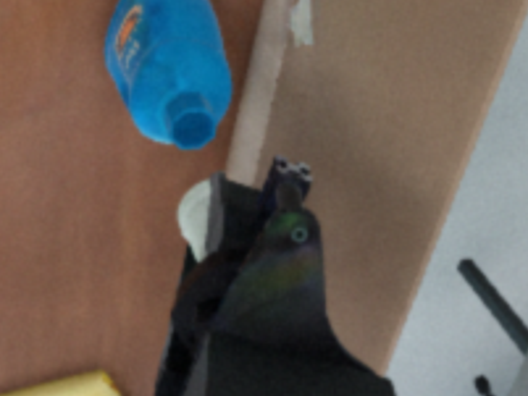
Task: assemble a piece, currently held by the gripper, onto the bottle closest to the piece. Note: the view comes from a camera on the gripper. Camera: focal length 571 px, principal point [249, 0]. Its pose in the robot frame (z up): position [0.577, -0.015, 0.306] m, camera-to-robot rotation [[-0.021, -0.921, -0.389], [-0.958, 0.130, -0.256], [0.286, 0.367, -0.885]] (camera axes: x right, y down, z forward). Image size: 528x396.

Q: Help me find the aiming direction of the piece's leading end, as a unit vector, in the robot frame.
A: [-0.07, 0.00, -1.00]

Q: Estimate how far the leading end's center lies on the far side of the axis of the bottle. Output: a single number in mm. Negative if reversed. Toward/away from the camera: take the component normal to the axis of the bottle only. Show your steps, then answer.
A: Leading end at [212, 207], bottle at [193, 129]
Gap along the axis ≈ 30.5 mm
Pushed straight on, it lands at [195, 156]
Its miss has a component of 26.5 px away from the camera
Scale that way ≈ 1.97 px/mm
Offset = 26.5 / 1.97 = 13.5 mm
Answer: 13.5

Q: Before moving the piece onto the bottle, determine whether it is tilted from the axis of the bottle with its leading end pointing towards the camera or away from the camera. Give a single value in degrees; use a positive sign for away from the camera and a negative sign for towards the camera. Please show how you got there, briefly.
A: If it were straight, the piece would be seen about 44° from end-on
It's seen about 40° from end-on
Its tail end leans 44 - 40 = 4° towards the camera, so its leading end points away from the camera
Answer: 4

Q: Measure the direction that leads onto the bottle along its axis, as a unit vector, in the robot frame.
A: [0.00, 0.00, -1.00]

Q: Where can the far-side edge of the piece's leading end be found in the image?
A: [221, 233]

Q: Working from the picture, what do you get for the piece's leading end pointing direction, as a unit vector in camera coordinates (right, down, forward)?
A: [-0.28, -0.30, 0.91]

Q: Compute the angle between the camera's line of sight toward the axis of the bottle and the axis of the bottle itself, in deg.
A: 36°

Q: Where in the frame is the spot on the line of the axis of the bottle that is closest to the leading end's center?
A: [210, 177]
